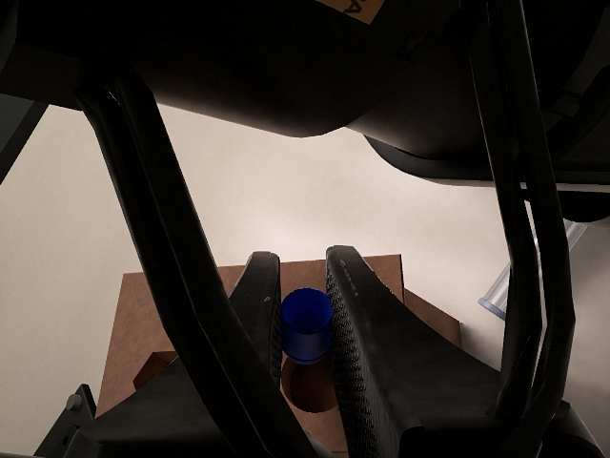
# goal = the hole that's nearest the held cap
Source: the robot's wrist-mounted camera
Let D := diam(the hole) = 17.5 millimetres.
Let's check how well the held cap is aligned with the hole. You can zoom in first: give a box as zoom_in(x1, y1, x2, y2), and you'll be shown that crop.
zoom_in(200, 230, 390, 420)
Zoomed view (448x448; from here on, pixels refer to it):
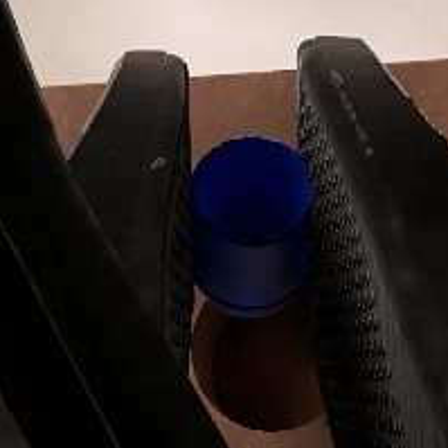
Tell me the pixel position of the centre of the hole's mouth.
(273, 343)
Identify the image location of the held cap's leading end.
(250, 272)
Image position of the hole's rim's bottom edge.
(274, 431)
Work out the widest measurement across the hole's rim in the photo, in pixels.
173 px
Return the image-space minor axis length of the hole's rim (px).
165 px
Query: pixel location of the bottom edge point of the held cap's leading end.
(250, 322)
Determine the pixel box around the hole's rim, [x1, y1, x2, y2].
[190, 260, 358, 431]
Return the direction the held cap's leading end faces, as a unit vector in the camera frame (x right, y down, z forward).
[-0.01, 0.63, 0.78]
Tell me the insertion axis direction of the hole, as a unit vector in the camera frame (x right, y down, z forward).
[0.19, 0.49, 0.85]
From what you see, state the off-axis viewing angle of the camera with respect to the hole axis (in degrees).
18 degrees
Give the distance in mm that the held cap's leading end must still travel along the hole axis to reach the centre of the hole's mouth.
6.6 mm
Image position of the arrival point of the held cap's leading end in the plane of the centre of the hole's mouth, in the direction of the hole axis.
(262, 291)
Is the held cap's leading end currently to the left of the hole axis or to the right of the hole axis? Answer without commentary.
Left
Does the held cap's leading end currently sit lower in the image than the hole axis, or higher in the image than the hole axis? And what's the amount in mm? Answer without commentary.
Higher, 5.5 mm
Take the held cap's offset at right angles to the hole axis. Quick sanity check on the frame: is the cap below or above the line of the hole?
Above
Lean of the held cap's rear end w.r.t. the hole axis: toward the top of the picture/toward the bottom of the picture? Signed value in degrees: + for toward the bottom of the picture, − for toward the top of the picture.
-9
